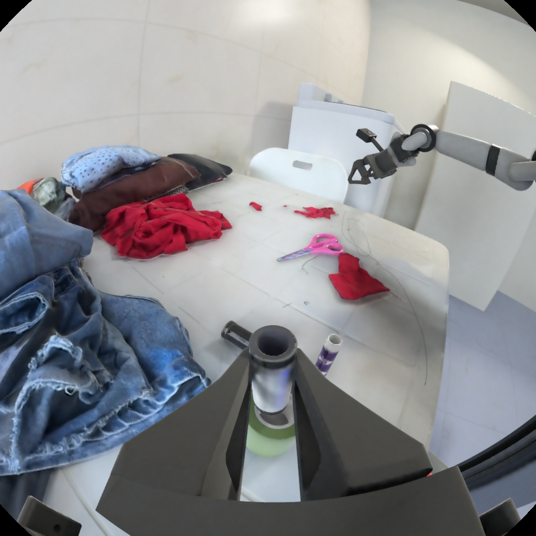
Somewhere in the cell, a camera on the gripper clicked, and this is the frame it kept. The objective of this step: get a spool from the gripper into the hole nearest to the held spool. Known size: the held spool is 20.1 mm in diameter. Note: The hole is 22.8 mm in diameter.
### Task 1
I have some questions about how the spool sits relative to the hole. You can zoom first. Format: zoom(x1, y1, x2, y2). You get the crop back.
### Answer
zoom(200, 300, 340, 440)
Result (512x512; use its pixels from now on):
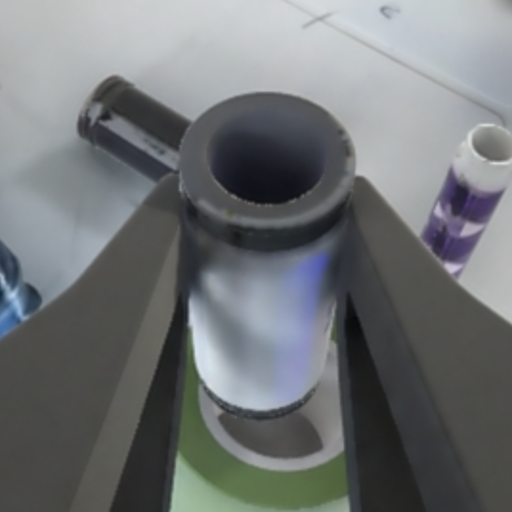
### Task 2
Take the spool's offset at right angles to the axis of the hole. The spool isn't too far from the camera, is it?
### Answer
Yes, it is.
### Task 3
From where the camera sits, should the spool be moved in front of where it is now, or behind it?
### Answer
in front
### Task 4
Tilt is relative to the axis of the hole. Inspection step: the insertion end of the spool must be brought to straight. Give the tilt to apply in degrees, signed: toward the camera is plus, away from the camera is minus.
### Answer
2°
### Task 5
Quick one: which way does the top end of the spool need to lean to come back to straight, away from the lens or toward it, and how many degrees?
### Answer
Away from the lens, 2°
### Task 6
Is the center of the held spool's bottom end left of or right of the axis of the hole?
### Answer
Left
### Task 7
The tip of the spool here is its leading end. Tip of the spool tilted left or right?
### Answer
Right
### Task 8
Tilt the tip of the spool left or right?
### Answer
Left
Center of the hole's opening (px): (283, 395)
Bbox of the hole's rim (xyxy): [211, 334, 353, 459]
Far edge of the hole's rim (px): (299, 337)
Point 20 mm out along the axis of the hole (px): (301, 340)
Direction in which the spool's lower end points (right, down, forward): [0.00, 0.82, 0.57]
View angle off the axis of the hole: 25 degrees
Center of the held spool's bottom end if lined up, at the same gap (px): (284, 390)
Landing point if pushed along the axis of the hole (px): (258, 372)
